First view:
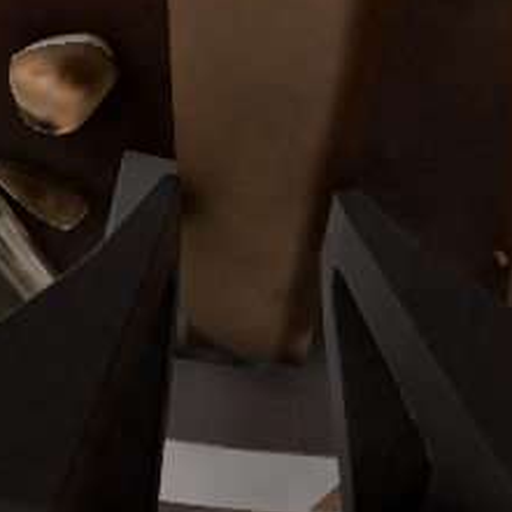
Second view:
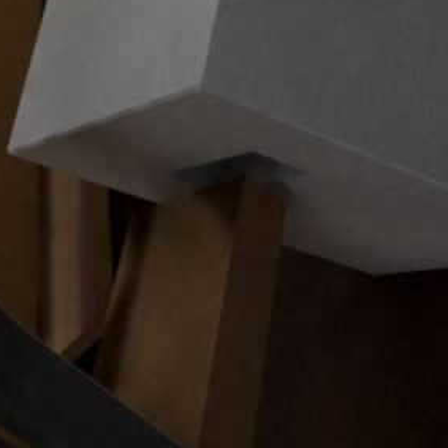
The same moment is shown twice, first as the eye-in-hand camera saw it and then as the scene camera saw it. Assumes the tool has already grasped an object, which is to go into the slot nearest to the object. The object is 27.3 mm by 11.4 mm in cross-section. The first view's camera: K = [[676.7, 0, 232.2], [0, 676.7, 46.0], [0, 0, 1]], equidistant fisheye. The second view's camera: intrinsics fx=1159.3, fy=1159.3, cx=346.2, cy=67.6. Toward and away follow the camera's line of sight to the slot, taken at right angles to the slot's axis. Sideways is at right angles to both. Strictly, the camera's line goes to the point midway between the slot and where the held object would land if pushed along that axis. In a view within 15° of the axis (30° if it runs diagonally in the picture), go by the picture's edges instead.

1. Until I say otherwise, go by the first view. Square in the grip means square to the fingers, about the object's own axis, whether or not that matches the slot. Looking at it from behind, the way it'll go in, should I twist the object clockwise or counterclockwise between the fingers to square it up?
counterclockwise
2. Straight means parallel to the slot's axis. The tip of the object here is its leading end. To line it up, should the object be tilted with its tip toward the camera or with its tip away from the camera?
Tilt it 13.6° with its tip toward the camera.
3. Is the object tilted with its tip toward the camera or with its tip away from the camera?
It's tilted 13.6° with its tip away from the camera.
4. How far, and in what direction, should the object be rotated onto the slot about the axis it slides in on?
11.4 degrees counterclockwise
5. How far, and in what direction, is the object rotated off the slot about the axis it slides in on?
11.4 degrees clockwise
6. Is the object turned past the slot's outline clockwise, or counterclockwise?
clockwise
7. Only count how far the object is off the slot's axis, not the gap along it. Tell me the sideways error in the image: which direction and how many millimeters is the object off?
Right, 5 mm
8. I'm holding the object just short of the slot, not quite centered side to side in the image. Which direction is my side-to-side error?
Rightward.
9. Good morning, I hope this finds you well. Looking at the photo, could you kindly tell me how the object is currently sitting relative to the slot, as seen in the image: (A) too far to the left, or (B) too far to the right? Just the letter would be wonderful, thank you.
B
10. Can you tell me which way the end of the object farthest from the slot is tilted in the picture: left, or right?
Left
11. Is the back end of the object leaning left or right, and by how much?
Left, 10.0°
